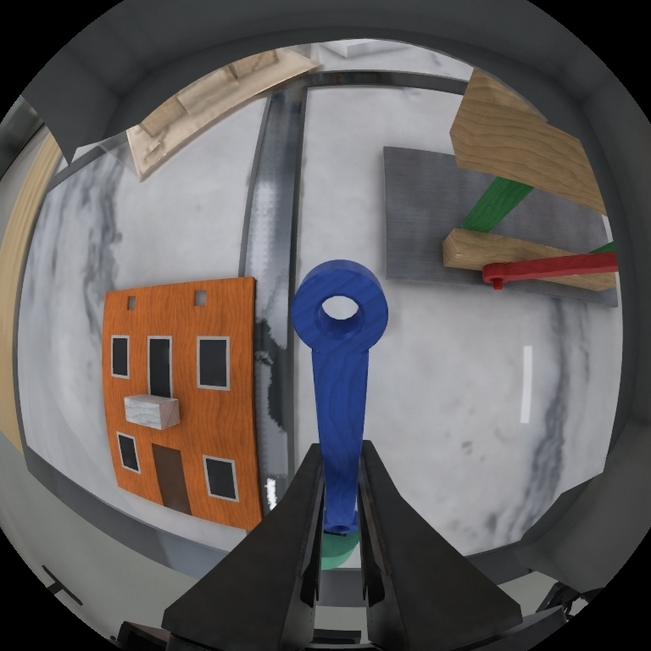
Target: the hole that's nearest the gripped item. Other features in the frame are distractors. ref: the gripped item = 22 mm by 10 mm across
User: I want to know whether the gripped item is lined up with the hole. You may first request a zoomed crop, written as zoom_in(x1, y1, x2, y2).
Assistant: zoom_in(300, 450, 410, 560)
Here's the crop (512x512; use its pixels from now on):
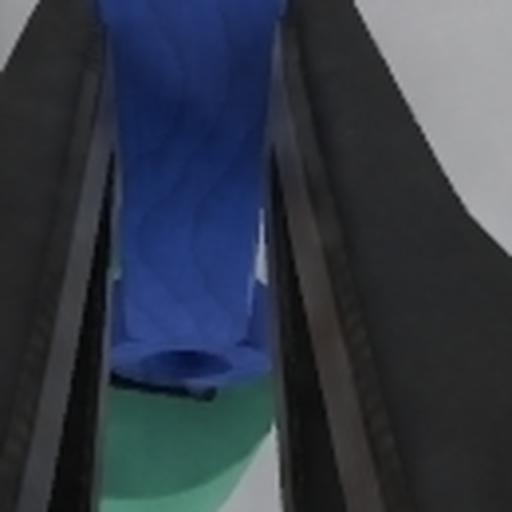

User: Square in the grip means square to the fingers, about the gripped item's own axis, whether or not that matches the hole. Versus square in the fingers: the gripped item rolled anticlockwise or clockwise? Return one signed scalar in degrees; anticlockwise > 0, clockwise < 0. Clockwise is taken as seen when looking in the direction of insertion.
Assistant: -3

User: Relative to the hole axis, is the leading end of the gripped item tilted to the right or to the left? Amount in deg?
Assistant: Right, 6°

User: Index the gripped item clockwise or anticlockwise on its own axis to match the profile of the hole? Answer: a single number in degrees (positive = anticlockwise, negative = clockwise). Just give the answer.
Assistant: -4

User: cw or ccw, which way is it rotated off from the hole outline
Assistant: ccw

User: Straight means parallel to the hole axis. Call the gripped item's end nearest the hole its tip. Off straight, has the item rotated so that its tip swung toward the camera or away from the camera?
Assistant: Away from the camera

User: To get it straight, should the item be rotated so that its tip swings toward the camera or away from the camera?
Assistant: Toward the camera
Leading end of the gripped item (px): [188, 355]
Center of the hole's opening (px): [125, 350]
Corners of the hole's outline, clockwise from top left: [50, 303], [214, 330], [204, 396], [34, 369]
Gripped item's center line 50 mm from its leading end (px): [190, 204]
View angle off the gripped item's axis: 19°
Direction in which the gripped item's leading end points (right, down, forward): [0.04, 0.89, 0.46]
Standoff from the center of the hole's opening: 3 mm
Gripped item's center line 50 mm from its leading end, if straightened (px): [250, 178]
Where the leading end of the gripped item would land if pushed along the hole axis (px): [185, 363]
